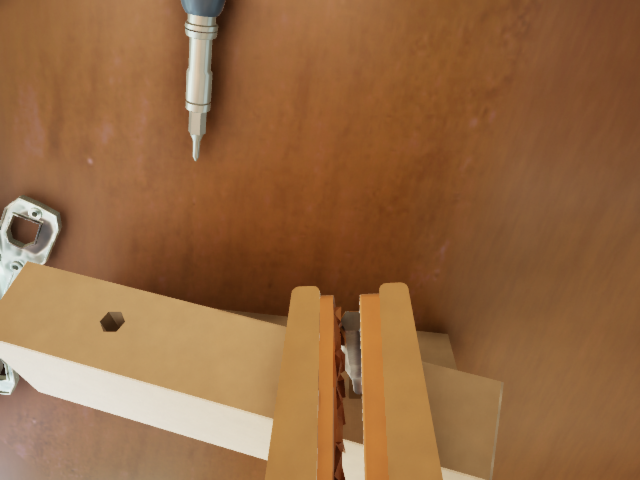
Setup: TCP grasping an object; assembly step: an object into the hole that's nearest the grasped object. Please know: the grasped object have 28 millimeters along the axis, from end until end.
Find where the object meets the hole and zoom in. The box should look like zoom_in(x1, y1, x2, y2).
zoom_in(260, 290, 430, 460)
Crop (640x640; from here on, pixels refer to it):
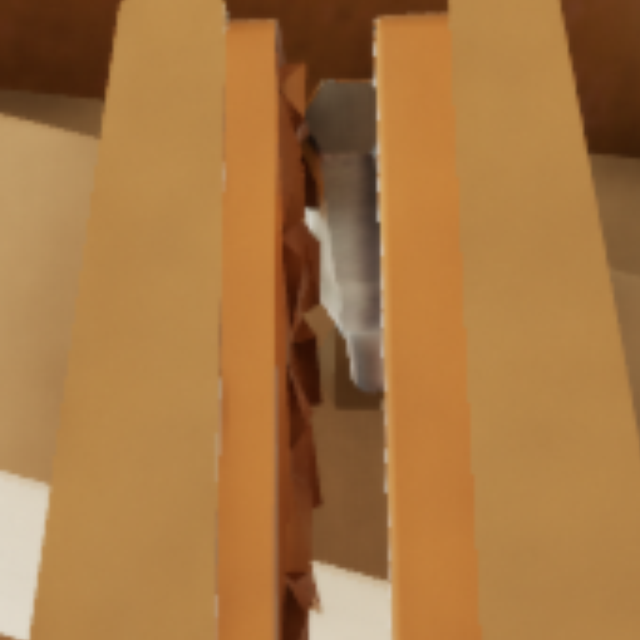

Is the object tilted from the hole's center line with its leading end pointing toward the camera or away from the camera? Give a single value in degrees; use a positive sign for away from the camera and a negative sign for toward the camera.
0

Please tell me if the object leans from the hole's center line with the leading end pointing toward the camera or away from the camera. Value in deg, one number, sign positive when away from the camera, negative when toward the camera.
0

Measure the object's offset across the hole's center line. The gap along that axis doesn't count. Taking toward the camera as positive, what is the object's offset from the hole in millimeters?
2.9 mm

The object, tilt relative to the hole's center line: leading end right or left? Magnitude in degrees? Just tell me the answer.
4 degrees right

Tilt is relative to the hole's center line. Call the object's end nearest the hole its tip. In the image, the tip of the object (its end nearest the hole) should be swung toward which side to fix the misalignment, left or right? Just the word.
left

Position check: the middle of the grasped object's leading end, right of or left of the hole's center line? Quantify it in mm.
0.6 mm right

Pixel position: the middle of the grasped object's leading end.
[373, 375]

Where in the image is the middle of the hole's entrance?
[362, 365]

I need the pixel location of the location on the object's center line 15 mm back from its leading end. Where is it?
[360, 251]

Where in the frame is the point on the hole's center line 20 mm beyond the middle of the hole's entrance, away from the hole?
[371, 204]

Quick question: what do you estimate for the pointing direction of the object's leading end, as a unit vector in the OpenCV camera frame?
[0.09, 0.59, 0.80]

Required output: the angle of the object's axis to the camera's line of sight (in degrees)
22

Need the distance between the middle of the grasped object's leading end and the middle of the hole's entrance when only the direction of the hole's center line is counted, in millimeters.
6.0

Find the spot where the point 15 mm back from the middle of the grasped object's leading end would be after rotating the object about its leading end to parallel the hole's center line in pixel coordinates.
[380, 253]

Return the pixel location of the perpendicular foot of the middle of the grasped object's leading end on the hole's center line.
[364, 322]
